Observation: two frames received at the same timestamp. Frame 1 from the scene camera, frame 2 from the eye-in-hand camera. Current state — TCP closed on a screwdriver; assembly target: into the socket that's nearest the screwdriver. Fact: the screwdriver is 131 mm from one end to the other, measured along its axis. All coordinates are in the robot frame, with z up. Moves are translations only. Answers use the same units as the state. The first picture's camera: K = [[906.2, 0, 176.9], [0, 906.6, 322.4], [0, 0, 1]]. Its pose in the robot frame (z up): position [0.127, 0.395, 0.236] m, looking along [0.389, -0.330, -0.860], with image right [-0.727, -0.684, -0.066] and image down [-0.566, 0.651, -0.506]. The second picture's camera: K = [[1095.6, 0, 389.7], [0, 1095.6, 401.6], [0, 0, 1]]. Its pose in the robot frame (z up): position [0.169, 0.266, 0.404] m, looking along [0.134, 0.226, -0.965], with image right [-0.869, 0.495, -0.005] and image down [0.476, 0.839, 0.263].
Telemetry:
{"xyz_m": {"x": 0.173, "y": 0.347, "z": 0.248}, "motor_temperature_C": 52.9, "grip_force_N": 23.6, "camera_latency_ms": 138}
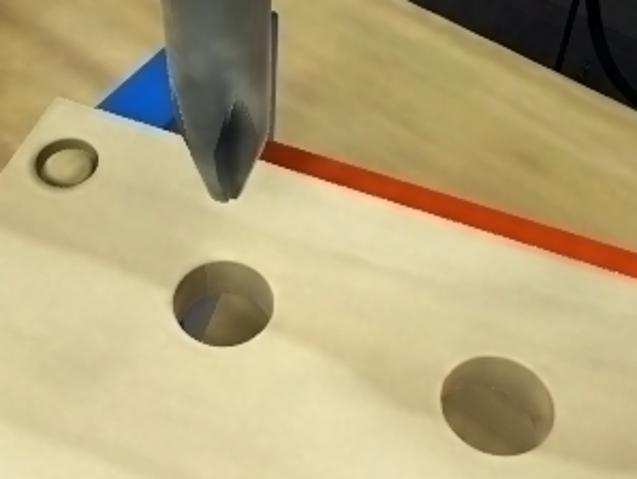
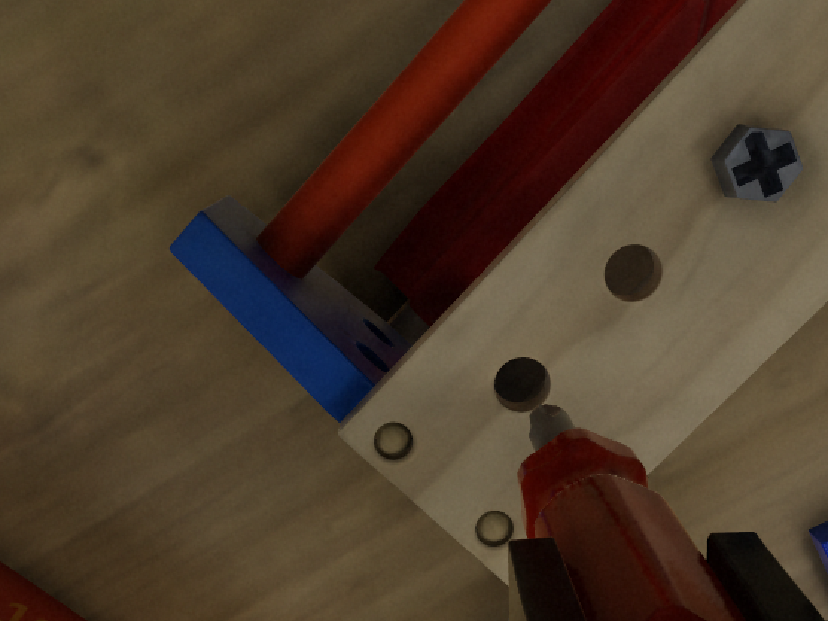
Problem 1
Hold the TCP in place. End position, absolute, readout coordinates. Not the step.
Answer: {"x": 0.173, "y": 0.347, "z": 0.248}
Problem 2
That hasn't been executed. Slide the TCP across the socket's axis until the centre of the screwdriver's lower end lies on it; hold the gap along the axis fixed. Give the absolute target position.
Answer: {"x": 0.175, "y": 0.347, "z": 0.248}
